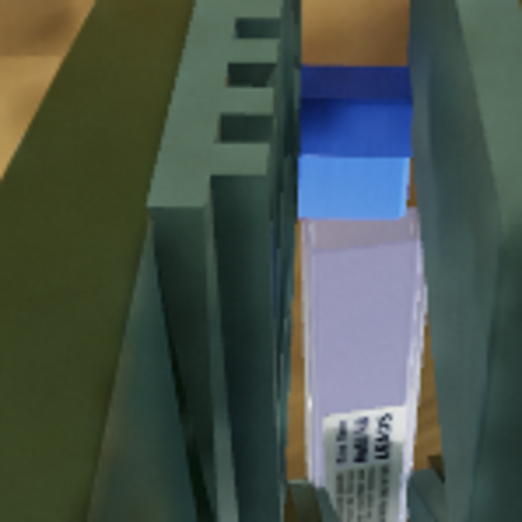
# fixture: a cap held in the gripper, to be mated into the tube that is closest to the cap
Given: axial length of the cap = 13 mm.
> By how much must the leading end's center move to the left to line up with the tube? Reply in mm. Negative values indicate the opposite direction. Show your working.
Leading end at [347, 206], tube at [366, 230]
Gap along the axis ≈ 4.2 mm
Pushed straight in, it lands at [347, 243]
Its miss has a component of 18.4 px to the left
Scale that way ≈ 11.88 px/mm
Offset = 18.4 / 11.88 = 1.5 mm
So: -1.5
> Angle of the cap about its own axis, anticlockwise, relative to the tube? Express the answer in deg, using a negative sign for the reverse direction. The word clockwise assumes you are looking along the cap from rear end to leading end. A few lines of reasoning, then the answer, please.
Across its leading end, its midline runs from [290, 205] to [405, 206]
Matched to the tube, that would run from [291, 212] to [403, 199]
So it's rolled about 10° clockwise
So: -10
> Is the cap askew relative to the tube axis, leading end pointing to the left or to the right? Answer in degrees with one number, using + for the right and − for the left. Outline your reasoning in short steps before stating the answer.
Leading end at [347, 206]
10 mm back along its center line: [349, 110]
If it were straight, that would be at [348, 106]
The difference has a component of 0.8 px to the right
At about 13.2 px/mm, that's 0.8 / 13.2 = 0.1 mm
Its rear end leans asin(0.1 / 10) = 1° that way, so its leading end points to the left
So: -1
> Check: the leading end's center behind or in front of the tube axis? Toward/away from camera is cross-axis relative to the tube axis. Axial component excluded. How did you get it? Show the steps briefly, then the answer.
Leading end at [347, 206], tube at [366, 230]
Gap along the axis ≈ 4.2 mm
Pushed straight in, it lands at [347, 243]
Its miss has a component of 13.9 px toward the viewer
Scale that way ≈ 7.97 px/mm
Offset = 13.9 / 7.97 = 1.7 mm
So: in front
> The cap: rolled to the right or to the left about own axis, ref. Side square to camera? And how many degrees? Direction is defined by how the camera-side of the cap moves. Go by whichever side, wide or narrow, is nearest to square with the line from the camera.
right, 1°
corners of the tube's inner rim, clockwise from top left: [307, 221], [415, 209], [425, 238], [314, 251]
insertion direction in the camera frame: [-0.01, 0.85, 0.52]
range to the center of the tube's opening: 9.4 cm
